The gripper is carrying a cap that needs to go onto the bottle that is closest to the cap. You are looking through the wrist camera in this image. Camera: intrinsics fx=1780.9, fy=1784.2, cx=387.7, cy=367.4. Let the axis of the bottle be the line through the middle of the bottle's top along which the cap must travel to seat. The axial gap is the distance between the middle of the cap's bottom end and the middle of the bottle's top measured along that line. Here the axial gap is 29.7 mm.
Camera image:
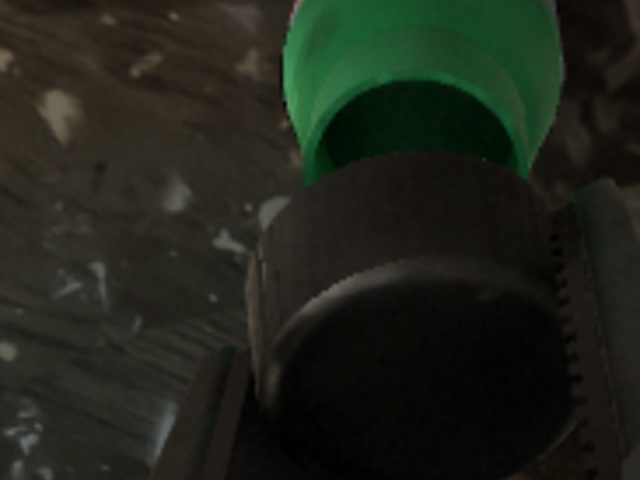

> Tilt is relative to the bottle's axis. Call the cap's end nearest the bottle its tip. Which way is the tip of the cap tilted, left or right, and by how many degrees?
Left, 9 degrees

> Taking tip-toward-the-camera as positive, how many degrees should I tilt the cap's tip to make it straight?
-16 degrees

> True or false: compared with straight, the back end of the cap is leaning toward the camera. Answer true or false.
false
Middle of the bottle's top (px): (415, 178)
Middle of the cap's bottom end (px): (409, 280)
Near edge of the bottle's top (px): (422, 68)
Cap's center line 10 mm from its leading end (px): (421, 343)
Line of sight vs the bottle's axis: 22°
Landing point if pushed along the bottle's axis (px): (416, 177)
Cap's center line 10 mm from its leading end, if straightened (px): (407, 321)
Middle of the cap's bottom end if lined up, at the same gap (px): (408, 281)
